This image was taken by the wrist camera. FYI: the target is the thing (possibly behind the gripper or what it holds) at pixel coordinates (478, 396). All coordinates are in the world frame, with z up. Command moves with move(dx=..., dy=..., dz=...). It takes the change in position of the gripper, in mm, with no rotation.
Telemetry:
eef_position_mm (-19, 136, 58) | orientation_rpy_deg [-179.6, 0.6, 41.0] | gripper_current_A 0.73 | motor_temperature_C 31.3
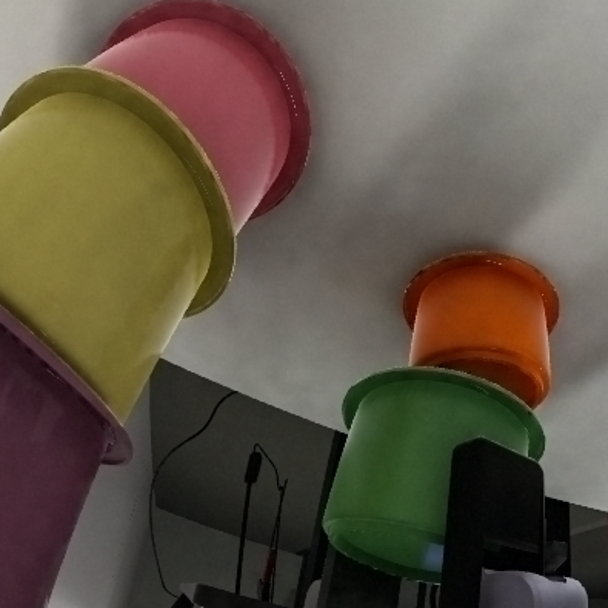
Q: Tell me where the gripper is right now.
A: (-19, 136, 58)
